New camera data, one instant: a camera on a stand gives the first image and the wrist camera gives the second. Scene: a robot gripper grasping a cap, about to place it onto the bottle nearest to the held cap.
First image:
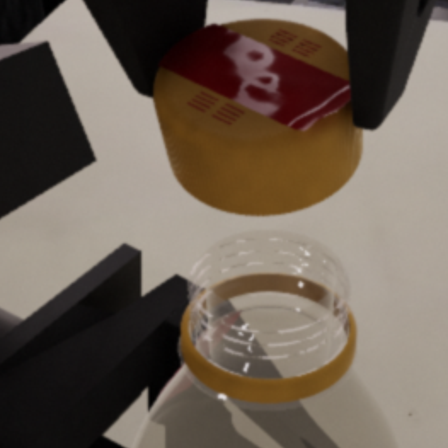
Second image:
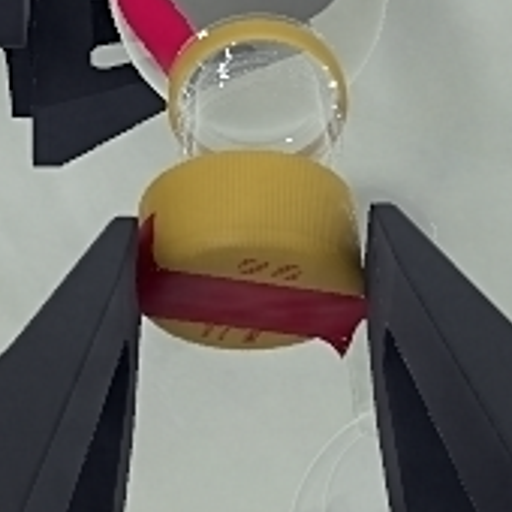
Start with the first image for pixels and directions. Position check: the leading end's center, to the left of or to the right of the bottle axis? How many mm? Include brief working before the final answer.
Leading end at [266, 145], bottle at [271, 269]
Gap along the axis ≈ 19.8 mm
Pushed straight on, it lands at [267, 250]
Its miss has a component of 4.2 px to the left
Scale that way ≈ 5.97 px/mm
Offset = 4.2 / 5.97 = 0.7 mm
Answer: left, 0.7 mm
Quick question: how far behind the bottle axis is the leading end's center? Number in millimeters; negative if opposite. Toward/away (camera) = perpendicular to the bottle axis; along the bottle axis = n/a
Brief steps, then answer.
The first image: leading end at [266, 145], bottle at [271, 269]
The second image: leading end at [247, 214], bottle at [261, 152]
Let g be the gap along the axis, d the offset away from the first image's camera, and s the offset to the right in the first image
s ≈ -0.7 mm
In the first image it looks 19.2 mm out along the axis: 0.8 g + 0.6 d = 19.2
In the second image it looks 8.3 mm out along the axis: 0.61 g - 0.74 d - 0.26 s = 8.3
Solving: g = 19.9 mm, d = 5.4 mm
Answer: +5.4
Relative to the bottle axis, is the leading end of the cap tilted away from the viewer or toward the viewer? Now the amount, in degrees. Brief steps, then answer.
If it were straight, the cap would be seen about 63° from end-on
It's seen about 49° from end-on
Its back end leans 63 - 49 = 14° toward the viewer, so its leading end points away from the viewer
Answer: away, 14°
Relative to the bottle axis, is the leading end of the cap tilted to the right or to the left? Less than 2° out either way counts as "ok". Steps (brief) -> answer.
Leading end at [266, 145]
10 mm back along its center line: [259, 91]
If it were straight, that would be at [266, 82]
The difference has a component of 7.5 px to the left
At about 7.03 px/mm, that's 7.5 / 7.03 = 1.1 mm
Its back end leans asin(1.1 / 10) = 6° that way, so its leading end points to the right
Answer: right
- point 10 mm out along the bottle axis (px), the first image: [271, 218]
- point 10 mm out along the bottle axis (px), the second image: [264, 194]
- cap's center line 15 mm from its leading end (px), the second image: [249, 319]
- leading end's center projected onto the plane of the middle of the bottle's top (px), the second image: [244, 128]
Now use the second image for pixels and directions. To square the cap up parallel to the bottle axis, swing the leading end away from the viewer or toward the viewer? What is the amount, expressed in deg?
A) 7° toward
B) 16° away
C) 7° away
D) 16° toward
B
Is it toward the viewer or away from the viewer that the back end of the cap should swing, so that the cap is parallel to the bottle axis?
toward
